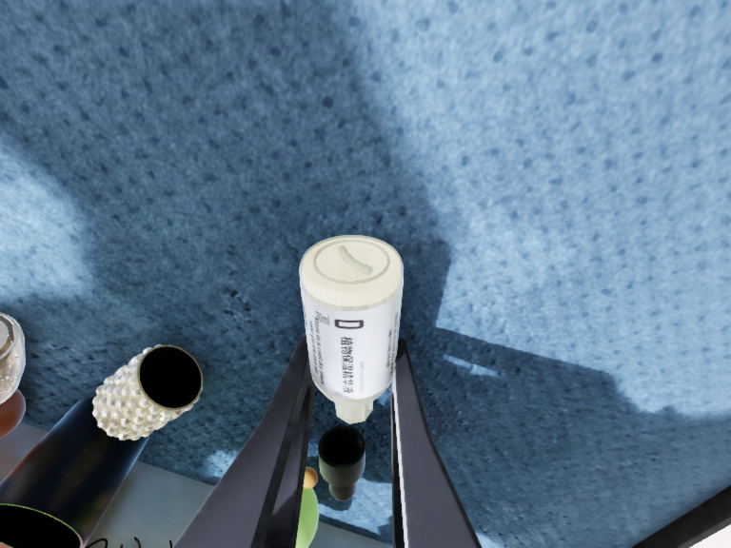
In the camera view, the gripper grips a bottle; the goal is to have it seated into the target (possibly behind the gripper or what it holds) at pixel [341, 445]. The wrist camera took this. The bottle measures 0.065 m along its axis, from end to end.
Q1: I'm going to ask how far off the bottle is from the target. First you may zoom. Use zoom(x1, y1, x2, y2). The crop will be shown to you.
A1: zoom(240, 240, 480, 480)
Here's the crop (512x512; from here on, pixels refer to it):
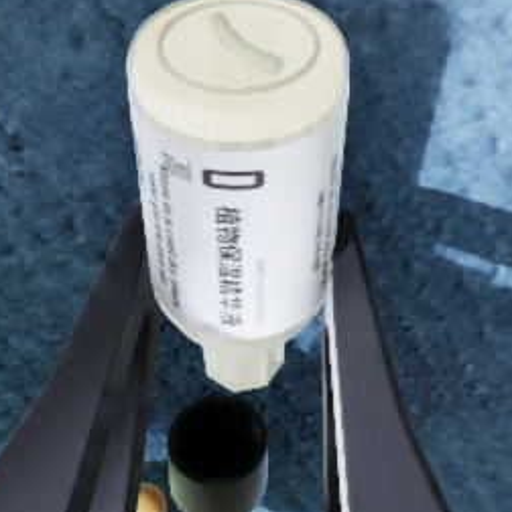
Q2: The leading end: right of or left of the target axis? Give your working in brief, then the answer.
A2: Leading end at [242, 354], target at [217, 438]
Gap along the axis ≈ 19.8 mm
Pushed straight in, it lands at [242, 430]
Its miss has a component of 25.4 px right
Scale that way ≈ 5.53 px/mm
Offset = 25.4 / 5.53 = 4.6 mm
=> Right
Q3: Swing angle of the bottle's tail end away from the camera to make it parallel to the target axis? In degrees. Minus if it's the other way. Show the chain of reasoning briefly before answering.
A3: Leading end at [242, 354]
50 mm back along its center line: [239, 133]
If it were straight, that would be at [242, 105]
The difference has a component of 25.0 px towards the camera
At about 4.0 px/mm, that's 25.0 / 4.0 = 6.2 mm
Its tail end leans asin(6.2 / 50) = 7° that way, so its leading end points away from the camera
=> 7
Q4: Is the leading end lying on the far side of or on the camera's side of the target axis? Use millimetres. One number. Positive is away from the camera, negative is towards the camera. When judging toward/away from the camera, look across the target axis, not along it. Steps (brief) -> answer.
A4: Leading end at [242, 354], target at [217, 438]
Gap along the axis ≈ 19.8 mm
Pushed straight in, it lands at [242, 430]
Its miss has a component of 7.4 px away from the camera
Scale that way ≈ 4.91 px/mm
Offset = 7.4 / 4.91 = 1.5 mm
=> 1.5
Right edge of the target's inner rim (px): [260, 436]
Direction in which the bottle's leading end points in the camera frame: [-0.01, 0.80, 0.60]
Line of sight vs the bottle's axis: 34°
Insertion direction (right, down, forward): [-0.01, 0.87, 0.49]
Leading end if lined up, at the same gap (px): [215, 363]
